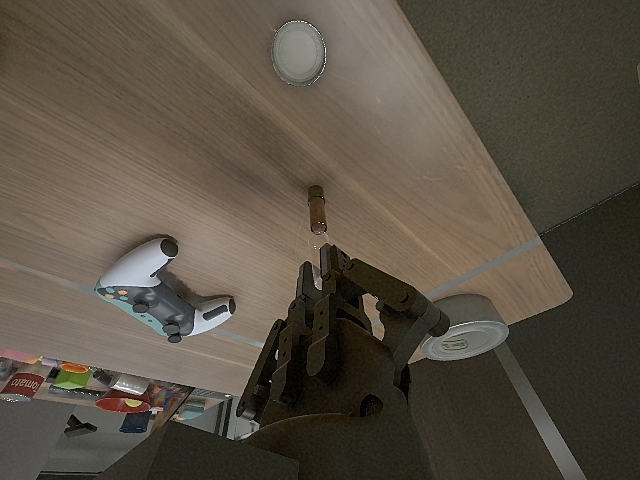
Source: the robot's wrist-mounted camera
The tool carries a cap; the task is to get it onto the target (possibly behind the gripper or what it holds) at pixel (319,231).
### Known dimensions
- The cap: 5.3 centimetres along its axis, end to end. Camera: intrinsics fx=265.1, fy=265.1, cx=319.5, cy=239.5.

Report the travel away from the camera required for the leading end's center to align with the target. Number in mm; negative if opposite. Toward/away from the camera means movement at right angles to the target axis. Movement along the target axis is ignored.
-5.9

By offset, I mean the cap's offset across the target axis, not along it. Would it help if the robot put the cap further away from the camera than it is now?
No

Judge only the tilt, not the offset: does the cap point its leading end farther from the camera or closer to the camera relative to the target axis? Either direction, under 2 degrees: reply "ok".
Farther

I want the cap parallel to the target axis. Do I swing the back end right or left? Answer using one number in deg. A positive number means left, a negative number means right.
4
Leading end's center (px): (318, 239)
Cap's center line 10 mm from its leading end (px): (319, 246)
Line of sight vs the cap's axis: 38 degrees
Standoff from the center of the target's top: 3.8 mm
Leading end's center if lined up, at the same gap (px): (319, 233)
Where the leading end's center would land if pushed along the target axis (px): (317, 236)
